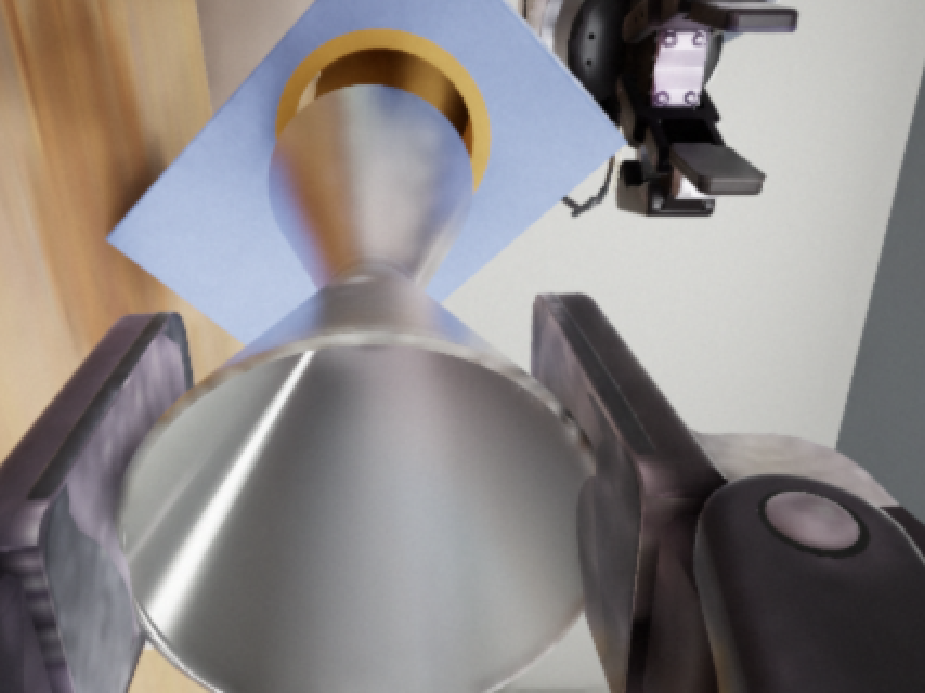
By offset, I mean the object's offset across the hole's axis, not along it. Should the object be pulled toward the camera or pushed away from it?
pulled
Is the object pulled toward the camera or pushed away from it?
pushed
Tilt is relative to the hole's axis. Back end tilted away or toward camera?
toward
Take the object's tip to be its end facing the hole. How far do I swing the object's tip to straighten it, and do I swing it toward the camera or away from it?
6°, toward the camera
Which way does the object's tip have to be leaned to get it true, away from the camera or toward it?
Toward
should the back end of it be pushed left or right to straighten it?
left
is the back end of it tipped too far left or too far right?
right
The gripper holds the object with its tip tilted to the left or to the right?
The tip is tilted to the left.
